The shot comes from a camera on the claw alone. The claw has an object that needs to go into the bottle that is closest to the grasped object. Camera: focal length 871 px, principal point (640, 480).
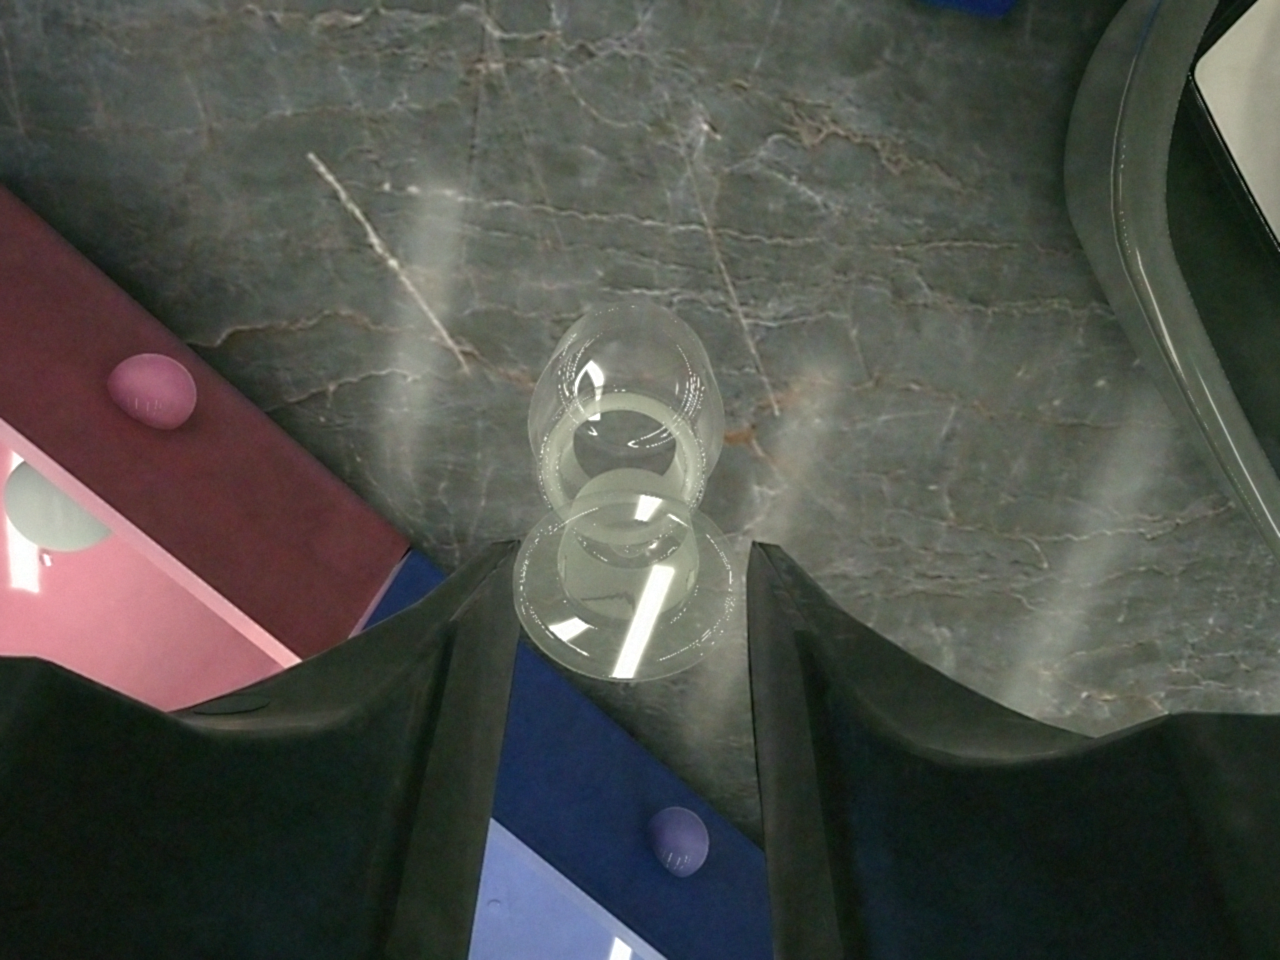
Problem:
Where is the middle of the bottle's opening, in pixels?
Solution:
(622, 470)
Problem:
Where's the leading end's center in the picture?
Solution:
(629, 520)
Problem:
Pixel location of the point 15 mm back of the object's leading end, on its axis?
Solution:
(628, 566)
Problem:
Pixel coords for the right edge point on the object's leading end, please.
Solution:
(689, 524)
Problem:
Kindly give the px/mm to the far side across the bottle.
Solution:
4.8
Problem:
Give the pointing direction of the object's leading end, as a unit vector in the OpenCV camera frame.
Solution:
[0.01, -0.49, 0.87]
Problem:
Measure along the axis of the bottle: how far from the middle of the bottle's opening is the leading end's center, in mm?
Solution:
11.2 mm
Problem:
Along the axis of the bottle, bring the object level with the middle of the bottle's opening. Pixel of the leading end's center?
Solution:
(631, 499)
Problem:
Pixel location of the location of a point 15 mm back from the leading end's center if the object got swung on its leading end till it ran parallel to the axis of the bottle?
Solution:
(627, 553)
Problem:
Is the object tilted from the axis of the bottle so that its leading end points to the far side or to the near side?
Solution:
Near side
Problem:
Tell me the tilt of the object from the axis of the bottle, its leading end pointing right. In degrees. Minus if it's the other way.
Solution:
-1
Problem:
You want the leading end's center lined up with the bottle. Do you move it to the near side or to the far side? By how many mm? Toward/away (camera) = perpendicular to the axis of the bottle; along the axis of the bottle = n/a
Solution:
5.9 mm to the near side
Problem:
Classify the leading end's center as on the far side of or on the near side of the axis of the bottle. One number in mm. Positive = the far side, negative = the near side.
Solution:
5.9
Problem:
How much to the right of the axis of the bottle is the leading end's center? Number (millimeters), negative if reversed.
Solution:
2.2
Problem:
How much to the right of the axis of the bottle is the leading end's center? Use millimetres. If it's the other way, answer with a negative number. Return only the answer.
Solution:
2.2
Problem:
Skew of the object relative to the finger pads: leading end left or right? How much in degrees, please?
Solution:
0°
